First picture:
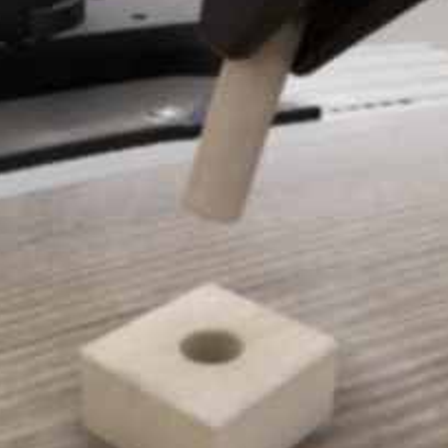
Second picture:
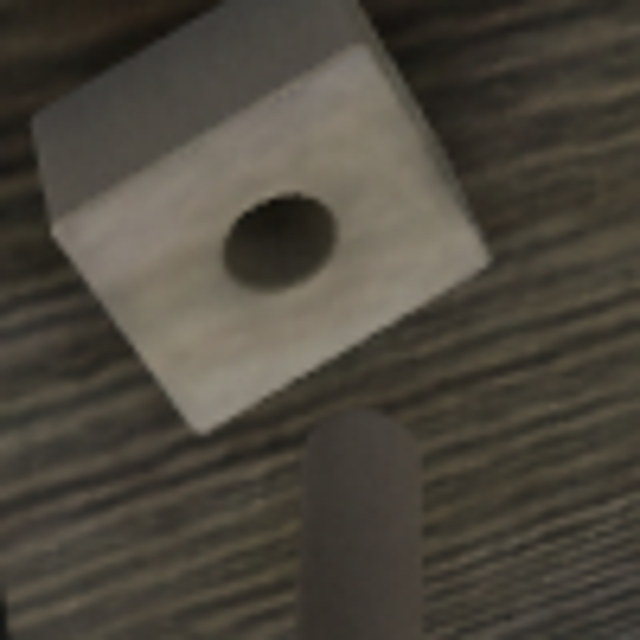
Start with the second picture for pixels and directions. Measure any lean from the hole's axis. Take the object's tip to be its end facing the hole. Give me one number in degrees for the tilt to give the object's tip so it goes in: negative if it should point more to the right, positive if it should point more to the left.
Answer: +16.2°
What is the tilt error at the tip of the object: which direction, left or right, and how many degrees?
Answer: Right, 16.2°
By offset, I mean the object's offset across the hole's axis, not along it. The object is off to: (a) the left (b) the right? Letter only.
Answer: b
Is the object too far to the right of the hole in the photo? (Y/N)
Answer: Y
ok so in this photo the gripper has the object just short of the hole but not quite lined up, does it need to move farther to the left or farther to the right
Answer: farther to the left
